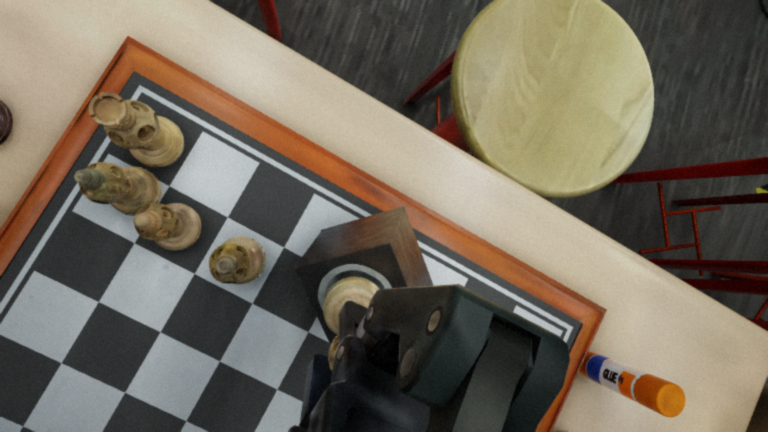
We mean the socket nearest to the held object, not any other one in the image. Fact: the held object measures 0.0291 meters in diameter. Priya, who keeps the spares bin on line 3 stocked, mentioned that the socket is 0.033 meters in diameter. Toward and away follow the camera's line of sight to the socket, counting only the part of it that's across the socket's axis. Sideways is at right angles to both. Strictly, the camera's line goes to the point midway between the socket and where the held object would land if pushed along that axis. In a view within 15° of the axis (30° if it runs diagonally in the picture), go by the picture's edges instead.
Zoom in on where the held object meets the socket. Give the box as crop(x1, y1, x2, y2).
crop(280, 230, 410, 360)
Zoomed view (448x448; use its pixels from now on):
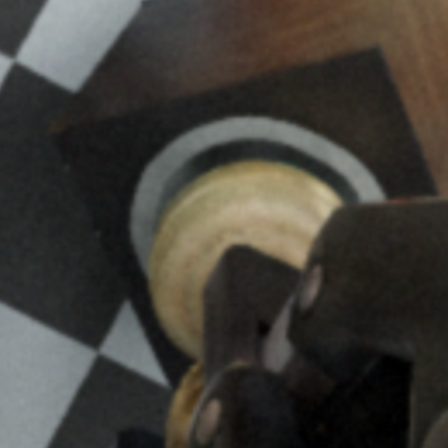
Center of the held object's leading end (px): [255, 250]
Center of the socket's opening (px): [263, 239]
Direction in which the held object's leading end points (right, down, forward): [-0.08, -0.28, 0.96]
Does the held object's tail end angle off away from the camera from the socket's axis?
No
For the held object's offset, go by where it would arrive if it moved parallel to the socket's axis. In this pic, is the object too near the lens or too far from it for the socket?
Too near
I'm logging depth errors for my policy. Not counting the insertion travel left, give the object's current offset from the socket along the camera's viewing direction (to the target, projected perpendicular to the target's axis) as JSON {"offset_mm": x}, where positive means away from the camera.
{"offset_mm": -1.5}
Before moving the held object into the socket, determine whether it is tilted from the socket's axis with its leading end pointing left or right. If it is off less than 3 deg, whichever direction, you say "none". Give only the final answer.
Left
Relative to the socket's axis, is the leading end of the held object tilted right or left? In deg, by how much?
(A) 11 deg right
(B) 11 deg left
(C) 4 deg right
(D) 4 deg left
B
